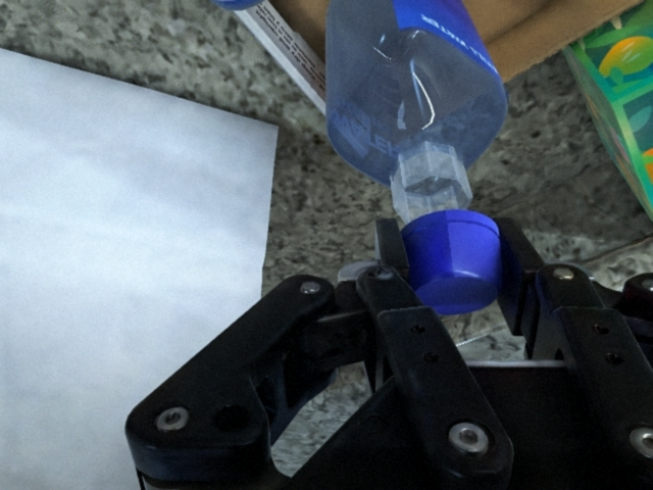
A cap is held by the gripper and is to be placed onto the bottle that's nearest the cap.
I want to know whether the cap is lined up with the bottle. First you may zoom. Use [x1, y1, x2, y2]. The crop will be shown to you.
[350, 110, 590, 350]
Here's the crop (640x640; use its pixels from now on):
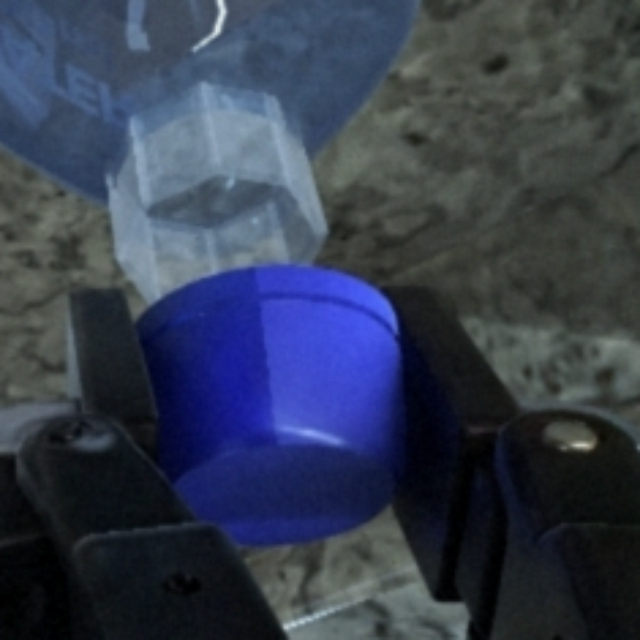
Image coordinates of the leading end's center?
(257, 337)
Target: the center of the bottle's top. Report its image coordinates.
(221, 246)
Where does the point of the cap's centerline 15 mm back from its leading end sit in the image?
(271, 447)
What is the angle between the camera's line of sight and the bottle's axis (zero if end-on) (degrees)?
42.5
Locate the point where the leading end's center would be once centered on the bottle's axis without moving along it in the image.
(236, 325)
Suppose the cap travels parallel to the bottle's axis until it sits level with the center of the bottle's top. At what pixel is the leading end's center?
(241, 258)
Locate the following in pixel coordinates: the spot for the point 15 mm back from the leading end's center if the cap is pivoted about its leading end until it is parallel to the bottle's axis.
(277, 432)
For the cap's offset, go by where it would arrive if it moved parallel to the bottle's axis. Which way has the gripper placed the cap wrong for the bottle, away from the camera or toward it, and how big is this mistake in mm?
Away from the camera, 2.7 mm.
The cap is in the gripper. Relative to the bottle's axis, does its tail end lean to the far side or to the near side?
far side
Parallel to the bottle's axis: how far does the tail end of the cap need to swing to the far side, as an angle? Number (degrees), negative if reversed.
-10.7
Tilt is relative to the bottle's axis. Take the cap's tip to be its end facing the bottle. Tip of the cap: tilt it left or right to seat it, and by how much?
Left by 3.5°
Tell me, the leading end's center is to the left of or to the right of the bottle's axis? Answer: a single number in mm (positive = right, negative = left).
2.1
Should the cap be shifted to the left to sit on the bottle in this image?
Yes
